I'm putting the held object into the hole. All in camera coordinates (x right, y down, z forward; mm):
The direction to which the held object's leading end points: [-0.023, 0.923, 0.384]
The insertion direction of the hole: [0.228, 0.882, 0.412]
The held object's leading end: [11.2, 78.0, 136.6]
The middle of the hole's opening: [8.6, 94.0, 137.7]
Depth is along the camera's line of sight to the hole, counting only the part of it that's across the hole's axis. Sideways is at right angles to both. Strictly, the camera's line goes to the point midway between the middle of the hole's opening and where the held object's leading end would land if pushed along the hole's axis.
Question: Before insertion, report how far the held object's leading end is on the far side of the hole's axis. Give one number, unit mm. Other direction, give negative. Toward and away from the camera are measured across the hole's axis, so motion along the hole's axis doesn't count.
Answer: 4.2
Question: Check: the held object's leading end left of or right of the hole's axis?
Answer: right
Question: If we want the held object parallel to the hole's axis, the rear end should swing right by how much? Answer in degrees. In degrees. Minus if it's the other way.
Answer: -14.7
